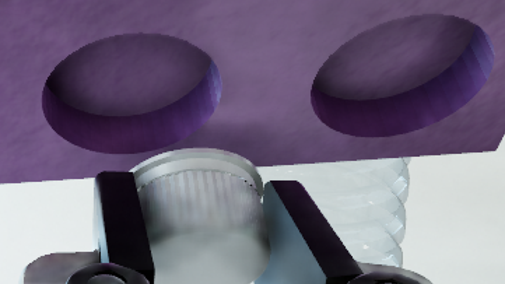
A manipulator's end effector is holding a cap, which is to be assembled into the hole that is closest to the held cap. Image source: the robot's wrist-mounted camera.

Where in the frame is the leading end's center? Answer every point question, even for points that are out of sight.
[188, 191]
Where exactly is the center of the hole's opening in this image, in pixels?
[131, 98]
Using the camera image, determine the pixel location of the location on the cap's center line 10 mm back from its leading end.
[194, 236]
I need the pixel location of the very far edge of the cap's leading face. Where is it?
[193, 230]
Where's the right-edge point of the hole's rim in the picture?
[221, 83]
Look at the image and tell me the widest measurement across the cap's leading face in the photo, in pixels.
148 px
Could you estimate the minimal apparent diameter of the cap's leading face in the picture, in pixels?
84 px
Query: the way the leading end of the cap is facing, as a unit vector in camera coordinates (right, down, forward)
[-0.03, -0.78, 0.62]
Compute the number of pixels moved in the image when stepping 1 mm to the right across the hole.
5.5
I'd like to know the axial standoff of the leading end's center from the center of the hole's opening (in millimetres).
12 mm
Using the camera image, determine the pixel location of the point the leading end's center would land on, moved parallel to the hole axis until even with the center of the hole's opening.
[180, 142]
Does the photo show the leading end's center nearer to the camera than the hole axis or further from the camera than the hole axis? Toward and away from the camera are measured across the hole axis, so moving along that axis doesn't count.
Further
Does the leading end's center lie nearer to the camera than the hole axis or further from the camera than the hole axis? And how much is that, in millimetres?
Further, 15 mm
